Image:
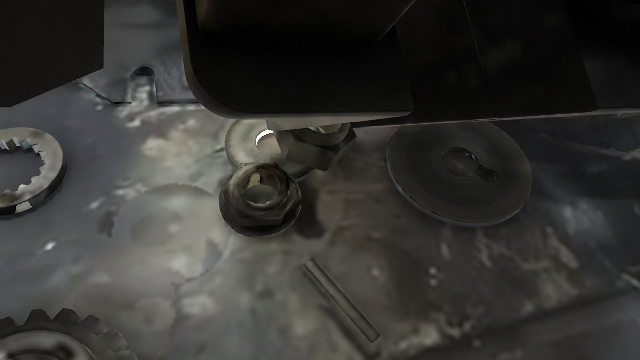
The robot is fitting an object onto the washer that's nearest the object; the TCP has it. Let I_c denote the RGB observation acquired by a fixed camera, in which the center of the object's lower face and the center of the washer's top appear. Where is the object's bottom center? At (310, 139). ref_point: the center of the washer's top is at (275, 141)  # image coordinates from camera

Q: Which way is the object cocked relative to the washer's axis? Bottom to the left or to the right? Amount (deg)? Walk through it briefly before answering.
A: Bottom at (310, 139)
10 mm back along its center line: (320, 115)
If it were straight, that would be at (313, 114)
The difference has a component of 7.7 px to the right
At about 3.73 px/mm, that's 7.7 / 3.73 = 2.1 mm
Its rear end leans asin(2.1 / 10) = 12° that way, so its bottom points to the left
Answer: 12° left

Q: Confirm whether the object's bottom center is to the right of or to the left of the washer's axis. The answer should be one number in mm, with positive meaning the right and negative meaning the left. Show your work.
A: Bottom at (310, 139), washer at (275, 141)
Gap along the axis ≈ 5.3 mm
Pushed straight on, it lands at (309, 151)
Its miss has a component of 34.5 px to the right
Scale that way ≈ 3.44 px/mm
Offset = 34.5 / 3.44 = 10.0 mm
Answer: 10.0

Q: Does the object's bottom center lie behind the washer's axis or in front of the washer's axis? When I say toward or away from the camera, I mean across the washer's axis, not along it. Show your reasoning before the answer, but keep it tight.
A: Bottom at (310, 139), washer at (275, 141)
Gap along the axis ≈ 5.3 mm
Pushed straight on, it lands at (309, 151)
Its miss has a component of 7.3 px toward the viewer
Scale that way ≈ 2.58 px/mm
Offset = 7.3 / 2.58 = 2.8 mm
Answer: in front
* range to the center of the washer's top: 15.4 cm
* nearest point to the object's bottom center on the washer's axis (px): (275, 129)
